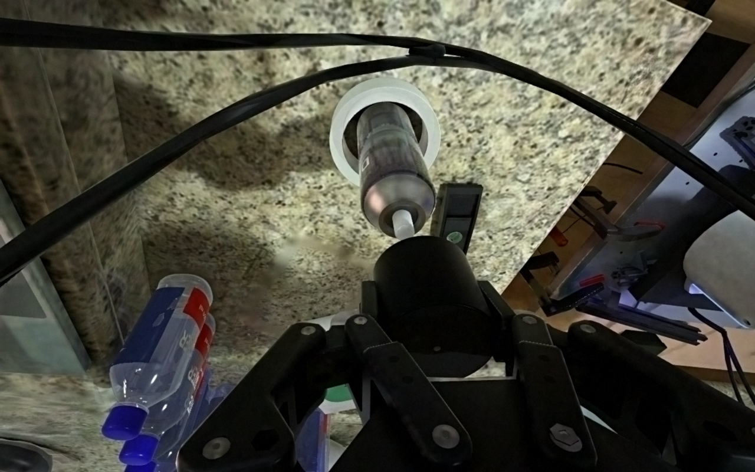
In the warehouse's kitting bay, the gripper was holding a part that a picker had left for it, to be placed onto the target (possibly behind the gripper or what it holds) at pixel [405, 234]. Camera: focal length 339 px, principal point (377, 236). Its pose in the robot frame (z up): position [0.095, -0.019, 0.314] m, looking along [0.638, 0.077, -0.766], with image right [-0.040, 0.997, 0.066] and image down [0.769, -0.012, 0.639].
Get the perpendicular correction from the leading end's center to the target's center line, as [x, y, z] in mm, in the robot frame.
[-2.2, -4.4, 0.0]
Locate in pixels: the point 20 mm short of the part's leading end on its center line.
(426, 302)
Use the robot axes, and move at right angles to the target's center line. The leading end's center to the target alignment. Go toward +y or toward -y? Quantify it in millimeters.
4 mm -y
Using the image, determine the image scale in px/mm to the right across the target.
1.7
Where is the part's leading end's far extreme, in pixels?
(427, 309)
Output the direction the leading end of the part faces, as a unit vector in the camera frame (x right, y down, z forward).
[-0.04, -0.54, 0.84]
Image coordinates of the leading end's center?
(420, 275)
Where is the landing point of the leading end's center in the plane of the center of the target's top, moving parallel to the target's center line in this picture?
(411, 237)
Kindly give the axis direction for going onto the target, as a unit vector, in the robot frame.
[0.00, 0.00, -1.00]
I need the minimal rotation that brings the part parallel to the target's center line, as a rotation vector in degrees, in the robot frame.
[-2, 7, 0]
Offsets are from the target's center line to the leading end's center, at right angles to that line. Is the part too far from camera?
Yes
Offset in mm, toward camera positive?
-3 mm
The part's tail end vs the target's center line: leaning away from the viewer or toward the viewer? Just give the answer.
toward
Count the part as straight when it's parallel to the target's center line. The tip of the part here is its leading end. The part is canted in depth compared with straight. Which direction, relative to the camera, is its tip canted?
Away from the camera
